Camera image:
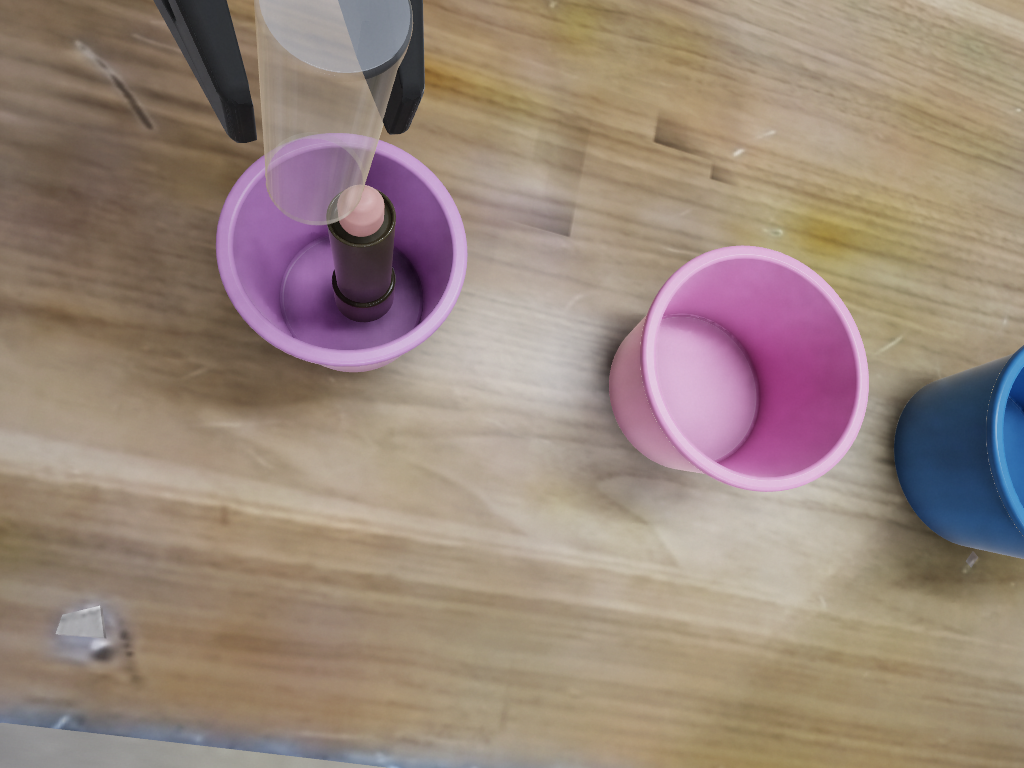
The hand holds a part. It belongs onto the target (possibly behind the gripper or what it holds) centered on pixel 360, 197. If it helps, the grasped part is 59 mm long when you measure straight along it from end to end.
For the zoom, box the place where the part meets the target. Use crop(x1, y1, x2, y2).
crop(190, 50, 400, 260)
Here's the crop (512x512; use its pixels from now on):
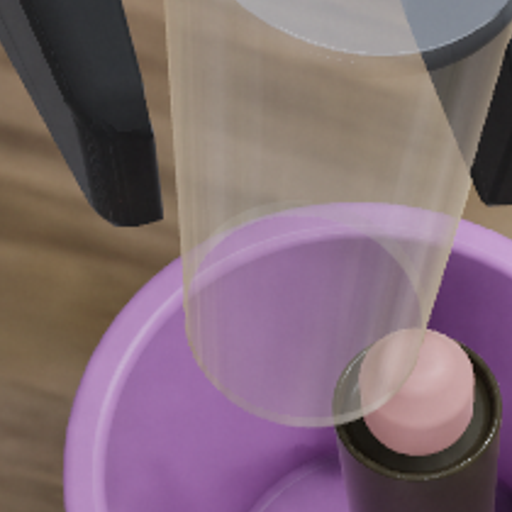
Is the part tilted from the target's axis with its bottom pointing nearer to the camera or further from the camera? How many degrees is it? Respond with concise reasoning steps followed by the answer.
If it were straight, the part would be seen about 27° from end-on
It's seen about 21° from end-on
Its tail end leans 27 - 21 = 6° nearer to the camera, so its bottom points further from the camera
=> further, 6 deg
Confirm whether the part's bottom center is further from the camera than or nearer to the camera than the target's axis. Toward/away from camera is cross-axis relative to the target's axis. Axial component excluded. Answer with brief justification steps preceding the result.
Bottom at (306, 320), target at (416, 358)
Gap along the axis ≈ 1.7 mm
Pushed straight on, it lands at (308, 330)
Its miss has a component of 35.9 px further from the camera
Scale that way ≈ 10.52 px/mm
Offset = 35.9 / 10.52 = 3.4 mm
=> further
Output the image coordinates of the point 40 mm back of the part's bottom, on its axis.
(327, 87)
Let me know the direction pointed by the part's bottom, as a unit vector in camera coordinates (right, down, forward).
[-0.33, 0.07, 0.94]
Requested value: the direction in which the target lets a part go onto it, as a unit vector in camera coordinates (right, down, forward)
[-0.20, 0.17, 0.97]
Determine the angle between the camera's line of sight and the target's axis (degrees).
26 deg
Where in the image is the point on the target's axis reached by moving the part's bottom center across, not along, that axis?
(415, 349)
